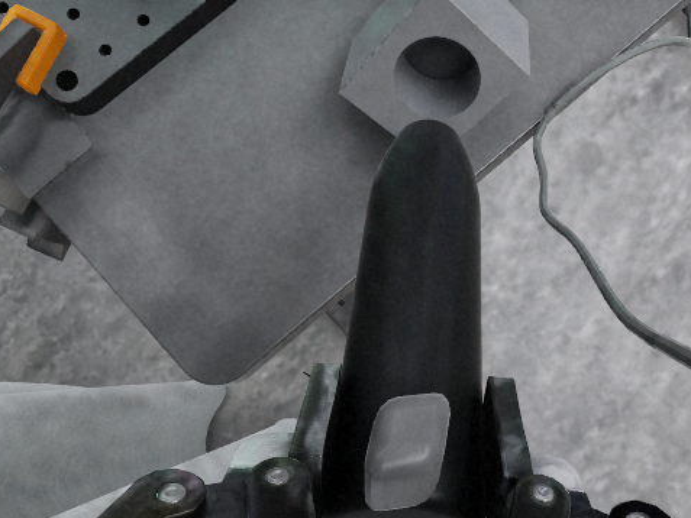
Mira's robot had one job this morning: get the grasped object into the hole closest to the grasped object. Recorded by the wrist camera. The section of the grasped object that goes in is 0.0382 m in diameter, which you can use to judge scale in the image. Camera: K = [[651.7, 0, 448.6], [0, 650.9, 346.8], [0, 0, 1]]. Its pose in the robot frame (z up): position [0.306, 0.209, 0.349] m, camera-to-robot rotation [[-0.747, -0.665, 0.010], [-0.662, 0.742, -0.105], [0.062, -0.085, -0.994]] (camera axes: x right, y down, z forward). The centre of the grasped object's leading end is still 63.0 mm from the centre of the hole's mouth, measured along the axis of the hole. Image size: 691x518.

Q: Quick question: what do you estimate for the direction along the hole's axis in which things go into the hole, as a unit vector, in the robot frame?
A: [0.50, -0.69, -0.53]
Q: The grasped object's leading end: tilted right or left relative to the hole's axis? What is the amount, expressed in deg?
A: 1.0° left
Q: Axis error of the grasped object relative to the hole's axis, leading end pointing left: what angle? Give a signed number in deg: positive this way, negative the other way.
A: 1.0
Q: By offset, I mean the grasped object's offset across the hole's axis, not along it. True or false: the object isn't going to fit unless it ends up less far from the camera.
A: False
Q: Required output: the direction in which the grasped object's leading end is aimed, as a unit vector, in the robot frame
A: [0.51, -0.68, -0.53]
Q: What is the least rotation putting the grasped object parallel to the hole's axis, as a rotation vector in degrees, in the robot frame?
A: [0, 0, -1]
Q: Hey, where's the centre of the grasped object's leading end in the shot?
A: x=429, y=146
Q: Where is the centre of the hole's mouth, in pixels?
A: x=437, y=79
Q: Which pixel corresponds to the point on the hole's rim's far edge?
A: x=432, y=117
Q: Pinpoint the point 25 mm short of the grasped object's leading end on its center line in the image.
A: x=425, y=189
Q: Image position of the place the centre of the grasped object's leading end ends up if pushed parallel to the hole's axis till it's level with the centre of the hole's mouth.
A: x=438, y=57
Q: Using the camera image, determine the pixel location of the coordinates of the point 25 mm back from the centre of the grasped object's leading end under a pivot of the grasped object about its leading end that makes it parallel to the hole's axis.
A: x=424, y=189
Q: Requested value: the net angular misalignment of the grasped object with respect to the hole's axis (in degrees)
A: 1.0
